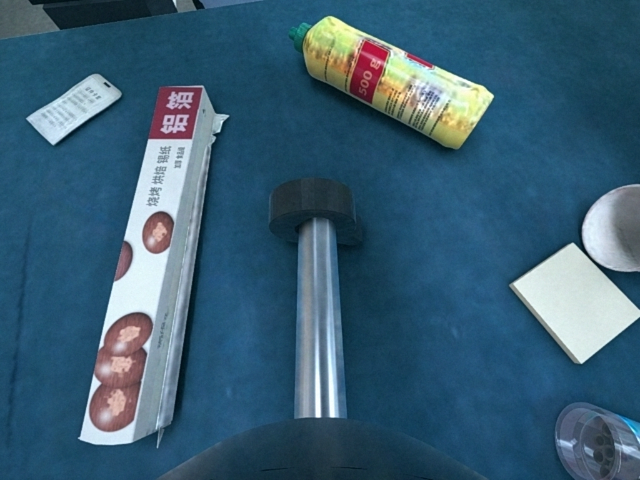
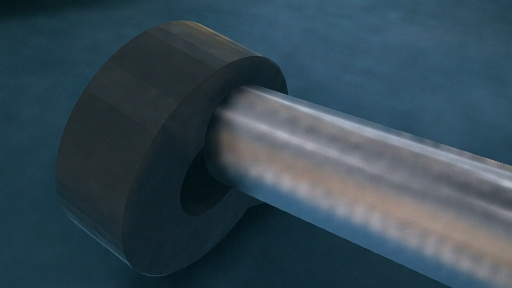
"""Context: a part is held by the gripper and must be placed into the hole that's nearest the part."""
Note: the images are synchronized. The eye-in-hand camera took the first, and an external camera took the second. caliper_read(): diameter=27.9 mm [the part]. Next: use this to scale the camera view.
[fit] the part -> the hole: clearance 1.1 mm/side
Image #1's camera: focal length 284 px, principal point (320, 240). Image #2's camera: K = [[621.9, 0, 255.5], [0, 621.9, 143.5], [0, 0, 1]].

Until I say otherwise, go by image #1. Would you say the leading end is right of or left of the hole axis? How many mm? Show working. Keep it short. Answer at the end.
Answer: Leading end at (317, 228), hole at (312, 229)
Gap along the axis ≈ 5.7 mm
Pushed straight in, it lands at (316, 221)
Its miss has a component of 4.5 px right
Scale that way ≈ 1.25 px/mm
Offset = 4.5 / 1.25 = 3.6 mm
So: right, 3.6 mm
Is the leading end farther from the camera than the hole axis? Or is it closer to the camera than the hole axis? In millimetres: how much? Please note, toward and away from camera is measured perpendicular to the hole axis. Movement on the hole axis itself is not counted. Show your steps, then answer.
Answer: Image #1: leading end at (317, 228), hole at (312, 229)
Image #2: leading end at (239, 133), hole at (216, 171)
Let g be the gap along the axis, d the offset away from image #1's camera, and s the offset to the right in image #1
s ≈ 3.6 mm
In image #1 it looks -0.7 mm out along the axis: 0.93 g + 0.38 d = -0.7
In image #2 it looks -11.9 mm across the axis (down is positive): 0.56 d - 0.83 s = -11.9
Solving: g = 5.7 mm, d = -15.9 mm
So: closer, 15.9 mm
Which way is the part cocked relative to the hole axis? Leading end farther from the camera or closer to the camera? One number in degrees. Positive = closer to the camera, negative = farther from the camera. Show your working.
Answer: If it were straight, the part would be seen about 68° from end-on
It's seen about 55° from end-on
Its tail end leans 68 - 55 = 13° closer to the camera, so its leading end points farther from the camera
So: -13
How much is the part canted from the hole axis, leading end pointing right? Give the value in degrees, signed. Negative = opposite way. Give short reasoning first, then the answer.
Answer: Leading end at (317, 228)
50 mm back along its center line: (318, 289)
If it were straight, that would be at (319, 293)
The difference has a component of 0.8 px left
At about 1.46 px/mm, that's 0.8 / 1.46 = 0.5 mm
Its tail end leans asin(0.5 / 50) = 1° that way, so its leading end points right
So: 1
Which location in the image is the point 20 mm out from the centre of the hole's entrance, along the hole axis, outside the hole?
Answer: (313, 252)
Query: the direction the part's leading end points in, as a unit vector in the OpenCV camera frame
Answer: [-0.02, -0.84, 0.54]
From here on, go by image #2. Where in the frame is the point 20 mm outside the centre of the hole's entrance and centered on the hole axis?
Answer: (270, 205)
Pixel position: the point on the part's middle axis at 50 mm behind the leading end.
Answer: (404, 197)
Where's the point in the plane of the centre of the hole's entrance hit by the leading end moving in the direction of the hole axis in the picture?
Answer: (223, 124)
